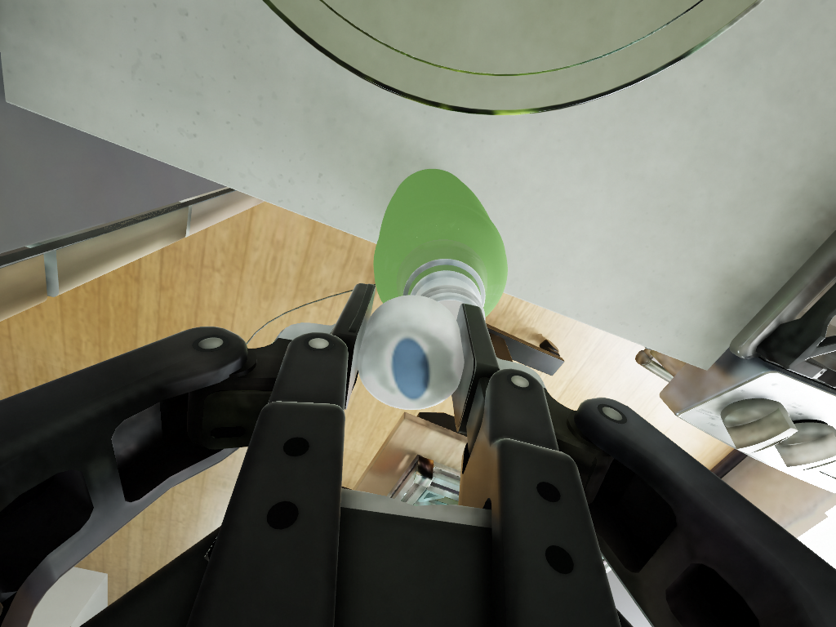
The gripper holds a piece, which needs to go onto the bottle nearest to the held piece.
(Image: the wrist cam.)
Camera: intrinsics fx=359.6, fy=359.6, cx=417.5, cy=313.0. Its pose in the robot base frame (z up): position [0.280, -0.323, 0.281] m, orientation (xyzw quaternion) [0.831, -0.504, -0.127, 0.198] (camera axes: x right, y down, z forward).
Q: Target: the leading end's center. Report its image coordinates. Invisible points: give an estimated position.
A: (412, 338)

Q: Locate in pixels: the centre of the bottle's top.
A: (448, 328)

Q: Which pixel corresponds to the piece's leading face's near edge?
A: (409, 294)

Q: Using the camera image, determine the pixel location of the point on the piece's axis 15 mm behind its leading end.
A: (410, 366)

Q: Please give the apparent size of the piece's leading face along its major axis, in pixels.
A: 95 px

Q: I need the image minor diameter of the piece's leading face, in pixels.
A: 82 px

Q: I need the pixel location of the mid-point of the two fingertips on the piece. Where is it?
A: (414, 320)

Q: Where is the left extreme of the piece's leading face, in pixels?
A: (365, 340)

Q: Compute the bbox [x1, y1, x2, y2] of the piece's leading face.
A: [365, 295, 460, 377]

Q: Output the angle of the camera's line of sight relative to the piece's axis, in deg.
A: 30°

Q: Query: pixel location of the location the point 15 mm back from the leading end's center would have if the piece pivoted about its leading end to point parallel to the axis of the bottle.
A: (411, 366)

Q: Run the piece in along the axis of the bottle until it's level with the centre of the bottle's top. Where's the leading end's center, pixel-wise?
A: (413, 318)

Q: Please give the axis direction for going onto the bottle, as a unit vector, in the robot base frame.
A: [0.00, 0.00, -1.00]

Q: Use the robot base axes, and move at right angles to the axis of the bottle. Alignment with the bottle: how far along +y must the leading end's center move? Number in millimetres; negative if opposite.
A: -12.6

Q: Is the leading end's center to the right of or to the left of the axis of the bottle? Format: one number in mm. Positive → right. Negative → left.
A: -12.0

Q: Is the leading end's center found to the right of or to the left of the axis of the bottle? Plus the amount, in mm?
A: left, 12.0 mm

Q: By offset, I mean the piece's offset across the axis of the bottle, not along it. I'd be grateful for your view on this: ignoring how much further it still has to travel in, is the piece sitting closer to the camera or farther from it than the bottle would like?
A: closer

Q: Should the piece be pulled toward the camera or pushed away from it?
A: pushed

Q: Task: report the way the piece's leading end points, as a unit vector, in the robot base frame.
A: [-0.01, -0.01, -1.00]

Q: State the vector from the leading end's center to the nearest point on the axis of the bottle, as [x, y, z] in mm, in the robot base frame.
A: [2.2, -12.6, 0.0]

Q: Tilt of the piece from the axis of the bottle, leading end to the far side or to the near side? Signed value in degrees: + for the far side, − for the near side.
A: 1
